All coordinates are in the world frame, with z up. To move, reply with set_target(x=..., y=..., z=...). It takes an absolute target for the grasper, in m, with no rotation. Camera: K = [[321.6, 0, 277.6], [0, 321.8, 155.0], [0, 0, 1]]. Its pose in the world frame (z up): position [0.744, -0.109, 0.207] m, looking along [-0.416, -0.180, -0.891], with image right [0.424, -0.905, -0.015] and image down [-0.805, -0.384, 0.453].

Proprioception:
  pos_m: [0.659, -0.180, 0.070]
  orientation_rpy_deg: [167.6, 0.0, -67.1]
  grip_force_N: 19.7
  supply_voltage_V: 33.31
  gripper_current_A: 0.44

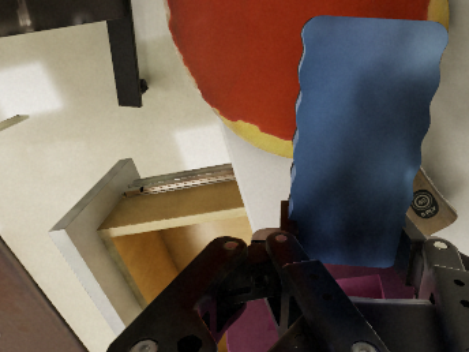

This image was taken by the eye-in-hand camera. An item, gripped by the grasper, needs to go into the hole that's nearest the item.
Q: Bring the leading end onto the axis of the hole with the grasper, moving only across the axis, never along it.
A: set_target(x=0.652, y=-0.171, z=0.085)
